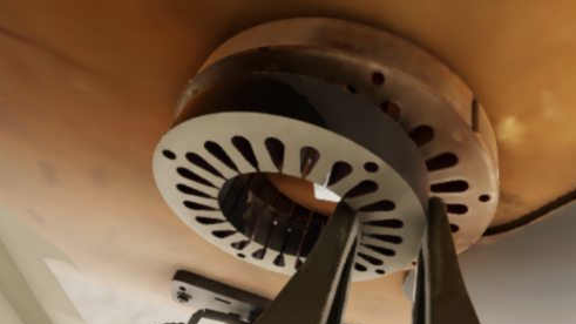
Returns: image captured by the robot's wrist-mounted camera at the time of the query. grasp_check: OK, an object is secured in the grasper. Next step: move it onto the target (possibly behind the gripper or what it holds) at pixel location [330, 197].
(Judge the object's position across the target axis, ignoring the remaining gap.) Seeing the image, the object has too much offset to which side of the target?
The left

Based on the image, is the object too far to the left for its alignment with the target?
Yes

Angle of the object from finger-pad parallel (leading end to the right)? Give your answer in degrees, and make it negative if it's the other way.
0.0

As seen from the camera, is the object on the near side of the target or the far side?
near

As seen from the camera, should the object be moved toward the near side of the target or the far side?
far
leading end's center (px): (304, 182)
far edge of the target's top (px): (305, 260)
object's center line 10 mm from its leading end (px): (296, 204)
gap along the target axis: 10 mm
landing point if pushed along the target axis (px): (311, 162)
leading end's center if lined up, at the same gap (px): (324, 216)
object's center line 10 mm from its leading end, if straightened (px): (296, 204)
